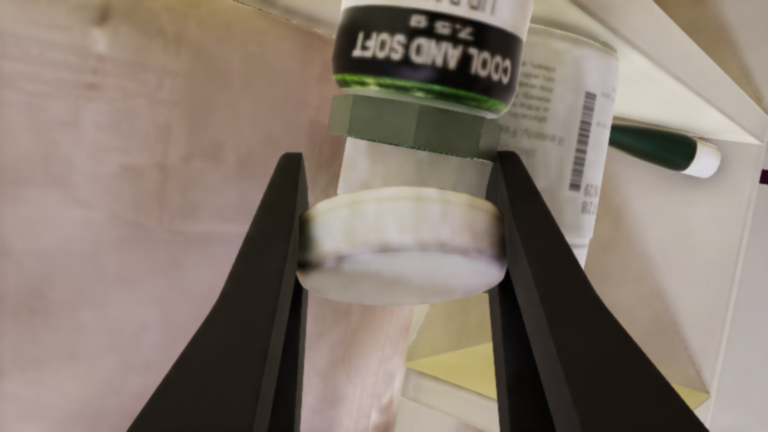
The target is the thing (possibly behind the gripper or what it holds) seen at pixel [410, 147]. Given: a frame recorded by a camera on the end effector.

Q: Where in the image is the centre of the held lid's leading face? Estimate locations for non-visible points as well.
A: (399, 225)
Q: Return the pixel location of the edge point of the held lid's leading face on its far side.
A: (402, 257)
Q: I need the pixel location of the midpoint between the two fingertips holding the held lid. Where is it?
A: (398, 171)
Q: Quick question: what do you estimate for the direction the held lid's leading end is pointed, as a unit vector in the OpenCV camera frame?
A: [-0.02, -0.93, 0.36]
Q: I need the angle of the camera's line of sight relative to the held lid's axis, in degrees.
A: 70
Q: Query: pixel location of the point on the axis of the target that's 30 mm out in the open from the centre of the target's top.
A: (378, 328)
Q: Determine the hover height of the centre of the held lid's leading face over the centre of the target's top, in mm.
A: 12.4
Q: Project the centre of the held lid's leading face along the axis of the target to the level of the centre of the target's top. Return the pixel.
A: (414, 147)
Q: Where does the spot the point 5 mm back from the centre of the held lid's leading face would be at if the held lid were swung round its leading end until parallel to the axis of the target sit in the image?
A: (394, 256)
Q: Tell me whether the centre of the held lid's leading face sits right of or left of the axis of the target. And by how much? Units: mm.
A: 0.5 mm right
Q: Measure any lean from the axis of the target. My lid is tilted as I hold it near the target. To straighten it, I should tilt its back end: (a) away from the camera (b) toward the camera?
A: a
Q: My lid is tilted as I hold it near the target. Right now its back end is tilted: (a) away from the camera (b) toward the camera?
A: b
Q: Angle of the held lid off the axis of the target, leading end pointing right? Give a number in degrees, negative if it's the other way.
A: -11
